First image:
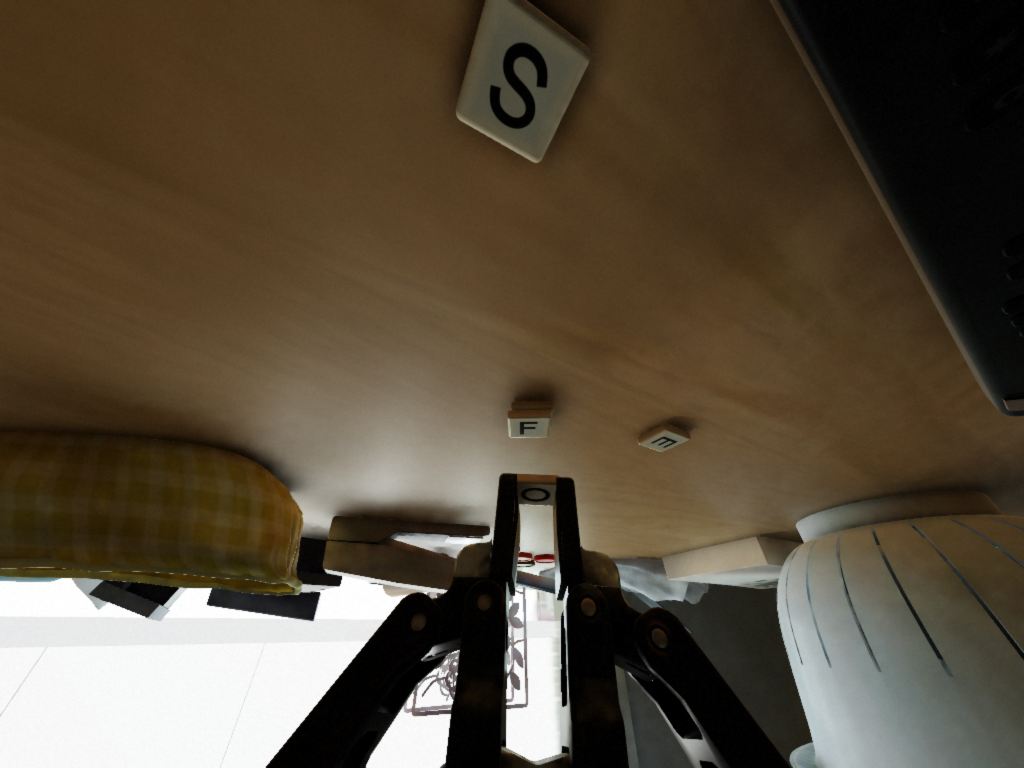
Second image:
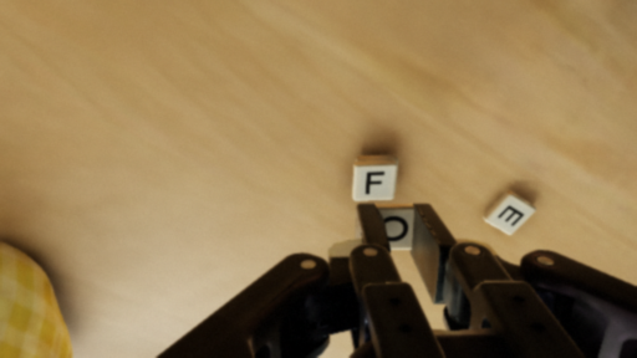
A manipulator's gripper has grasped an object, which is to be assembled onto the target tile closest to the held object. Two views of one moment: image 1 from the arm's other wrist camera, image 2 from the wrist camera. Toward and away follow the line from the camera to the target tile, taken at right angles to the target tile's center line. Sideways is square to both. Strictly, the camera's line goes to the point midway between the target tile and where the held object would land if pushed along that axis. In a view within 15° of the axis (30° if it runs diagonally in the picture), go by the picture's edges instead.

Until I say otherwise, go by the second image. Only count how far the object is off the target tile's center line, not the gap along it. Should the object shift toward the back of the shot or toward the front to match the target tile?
Toward the front

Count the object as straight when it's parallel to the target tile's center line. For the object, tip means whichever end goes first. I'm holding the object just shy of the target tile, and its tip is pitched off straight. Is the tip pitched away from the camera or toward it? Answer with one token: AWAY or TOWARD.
AWAY

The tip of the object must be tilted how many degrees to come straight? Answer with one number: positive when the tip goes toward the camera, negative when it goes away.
+11°

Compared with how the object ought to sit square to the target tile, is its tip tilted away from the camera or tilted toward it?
Away from the camera
